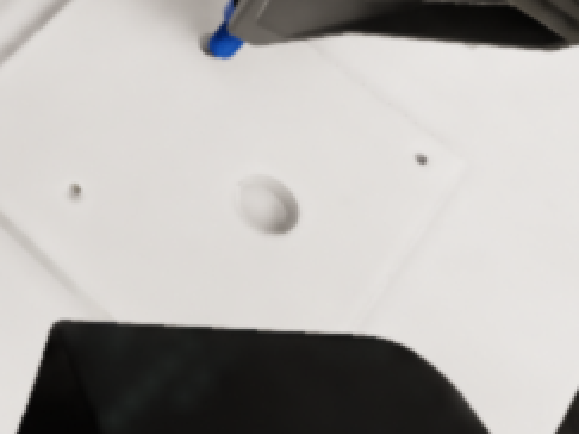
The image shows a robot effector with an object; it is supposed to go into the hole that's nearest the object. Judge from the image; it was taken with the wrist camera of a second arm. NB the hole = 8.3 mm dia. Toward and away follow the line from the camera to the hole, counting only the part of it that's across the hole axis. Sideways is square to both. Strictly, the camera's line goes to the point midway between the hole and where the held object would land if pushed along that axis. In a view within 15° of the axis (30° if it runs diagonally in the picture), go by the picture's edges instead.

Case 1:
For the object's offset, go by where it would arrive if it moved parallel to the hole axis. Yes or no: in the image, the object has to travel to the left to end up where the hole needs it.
Yes

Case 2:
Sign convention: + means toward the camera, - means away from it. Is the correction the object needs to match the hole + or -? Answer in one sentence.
The correction is -.

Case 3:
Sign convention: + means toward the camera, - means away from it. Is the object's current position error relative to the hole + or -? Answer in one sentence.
The error is +.

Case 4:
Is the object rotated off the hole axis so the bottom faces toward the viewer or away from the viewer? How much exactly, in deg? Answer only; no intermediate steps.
Away, 6°

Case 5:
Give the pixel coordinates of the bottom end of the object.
[221, 47]

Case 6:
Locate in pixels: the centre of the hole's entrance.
[212, 45]

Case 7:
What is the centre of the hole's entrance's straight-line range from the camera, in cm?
33.8 cm

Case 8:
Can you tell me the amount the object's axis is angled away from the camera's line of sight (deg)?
32°

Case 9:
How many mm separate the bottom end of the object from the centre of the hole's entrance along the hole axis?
5.3 mm

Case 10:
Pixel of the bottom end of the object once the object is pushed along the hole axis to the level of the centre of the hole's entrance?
[215, 56]

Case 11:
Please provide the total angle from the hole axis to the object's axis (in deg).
6°
